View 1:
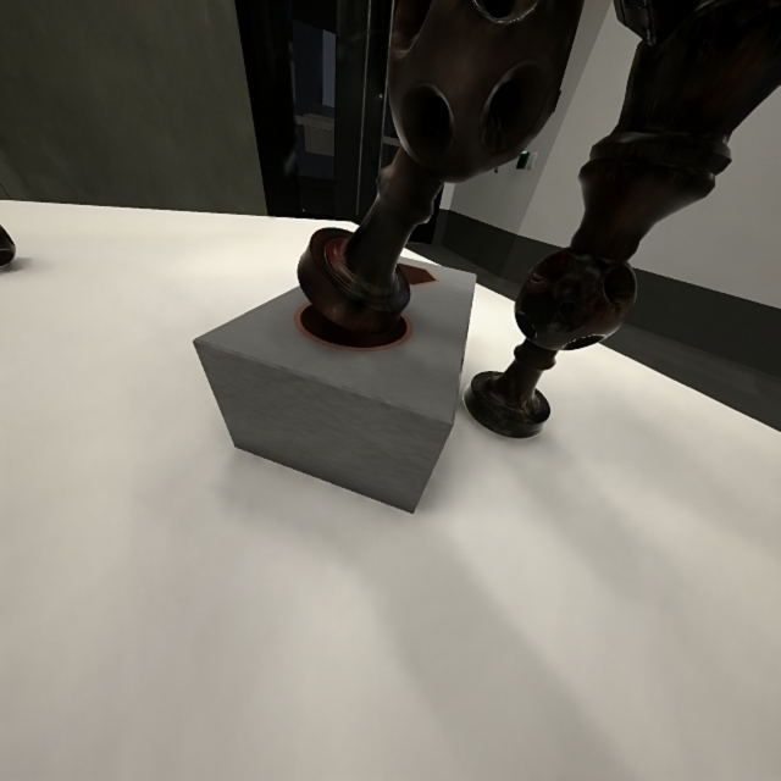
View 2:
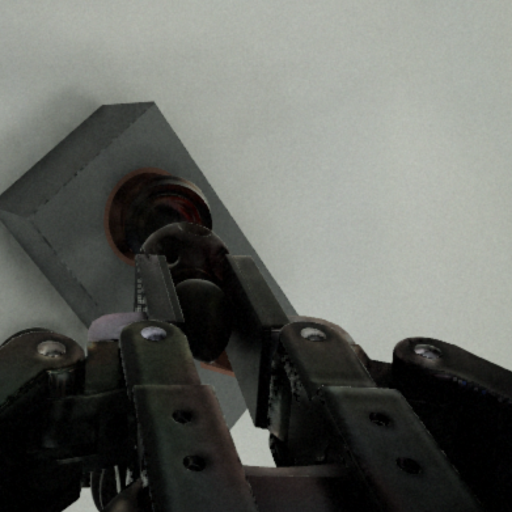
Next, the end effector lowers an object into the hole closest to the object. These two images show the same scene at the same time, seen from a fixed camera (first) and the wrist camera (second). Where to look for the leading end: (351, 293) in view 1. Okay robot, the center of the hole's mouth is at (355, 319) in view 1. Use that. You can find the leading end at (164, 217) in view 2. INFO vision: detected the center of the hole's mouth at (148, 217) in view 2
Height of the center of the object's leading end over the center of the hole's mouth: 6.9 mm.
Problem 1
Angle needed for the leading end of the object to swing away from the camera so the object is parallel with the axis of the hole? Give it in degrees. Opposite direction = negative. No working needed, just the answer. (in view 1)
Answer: -17
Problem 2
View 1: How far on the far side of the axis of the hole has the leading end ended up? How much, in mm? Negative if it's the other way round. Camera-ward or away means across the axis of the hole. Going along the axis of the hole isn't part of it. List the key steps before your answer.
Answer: View 1: leading end at (351, 293), hole at (355, 319)
View 2: leading end at (164, 217), hole at (148, 217)
Let g be the gap along the axis, d the offset away from view 1's camera, and s the offset to the right in view 1
s ≈ -1.6 mm
In view 1 it looks 6.9 mm out along the axis: 0.9 g + 0.44 d = 6.9
In view 2 it looks 5.4 mm out along the axis: 0.53 g + 0.82 d - 0.22 s = 5.4
Solving: g = 6.8 mm, d = 1.8 mm
Final answer: +1.8
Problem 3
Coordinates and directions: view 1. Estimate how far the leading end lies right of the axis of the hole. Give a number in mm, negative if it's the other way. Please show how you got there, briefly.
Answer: Leading end at (351, 293), hole at (355, 319)
Gap along the axis ≈ 6.9 mm
Pushed straight in, it lands at (350, 316)
Its miss has a component of 5.5 px left
Scale that way ≈ 3.41 px/mm
Offset = 5.5 / 3.41 = 1.6 mm
Final answer: -1.6
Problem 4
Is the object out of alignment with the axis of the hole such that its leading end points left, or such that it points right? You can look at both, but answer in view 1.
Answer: left
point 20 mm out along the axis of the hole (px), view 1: (360, 243)
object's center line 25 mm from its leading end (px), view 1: (398, 206)
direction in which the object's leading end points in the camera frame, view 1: [-0.51, 0.47, 0.72]
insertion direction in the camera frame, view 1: [-0.14, 0.75, 0.64]
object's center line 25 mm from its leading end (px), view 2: (175, 244)
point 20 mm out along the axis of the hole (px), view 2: (181, 224)
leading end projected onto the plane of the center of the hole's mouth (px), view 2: (154, 215)
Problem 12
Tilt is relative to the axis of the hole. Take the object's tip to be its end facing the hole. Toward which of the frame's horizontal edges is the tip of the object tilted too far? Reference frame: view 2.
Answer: Toward the top edge
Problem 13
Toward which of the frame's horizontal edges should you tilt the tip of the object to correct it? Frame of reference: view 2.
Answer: Toward the bottom edge
